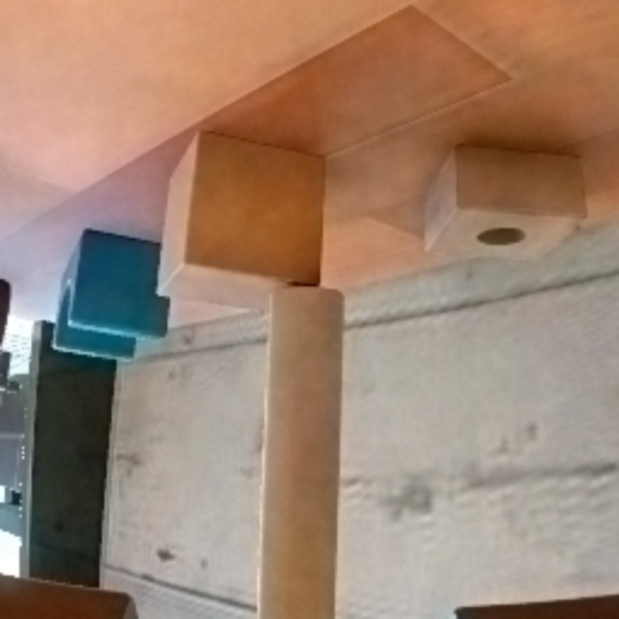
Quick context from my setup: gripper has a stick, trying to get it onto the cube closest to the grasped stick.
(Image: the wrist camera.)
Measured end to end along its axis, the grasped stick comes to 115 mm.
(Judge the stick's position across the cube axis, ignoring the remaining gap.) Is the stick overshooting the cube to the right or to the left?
right
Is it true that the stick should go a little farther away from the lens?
Yes
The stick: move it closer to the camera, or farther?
Farther
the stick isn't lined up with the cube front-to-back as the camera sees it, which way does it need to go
back, away from the camera
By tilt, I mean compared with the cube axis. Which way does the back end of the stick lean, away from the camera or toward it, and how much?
Away from the camera, 4 degrees.
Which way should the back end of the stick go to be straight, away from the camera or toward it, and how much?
Toward the camera, 4 degrees.
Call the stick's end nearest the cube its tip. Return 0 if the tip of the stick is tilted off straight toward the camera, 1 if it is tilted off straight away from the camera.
0
